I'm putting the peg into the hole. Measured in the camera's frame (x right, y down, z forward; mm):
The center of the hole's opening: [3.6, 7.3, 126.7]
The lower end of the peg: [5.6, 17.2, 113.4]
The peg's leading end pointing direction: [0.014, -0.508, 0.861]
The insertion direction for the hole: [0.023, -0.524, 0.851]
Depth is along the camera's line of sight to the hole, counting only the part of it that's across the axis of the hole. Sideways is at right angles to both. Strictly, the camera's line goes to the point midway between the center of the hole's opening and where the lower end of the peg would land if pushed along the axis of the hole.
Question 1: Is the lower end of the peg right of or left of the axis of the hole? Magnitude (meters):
0.0024 m right
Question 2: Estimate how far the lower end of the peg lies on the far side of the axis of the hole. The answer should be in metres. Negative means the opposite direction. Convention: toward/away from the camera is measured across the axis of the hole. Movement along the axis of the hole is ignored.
+0.0015
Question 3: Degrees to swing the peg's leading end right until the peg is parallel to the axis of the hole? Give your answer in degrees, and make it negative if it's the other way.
+0.6
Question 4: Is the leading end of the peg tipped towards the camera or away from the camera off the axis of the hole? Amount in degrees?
1.1° away
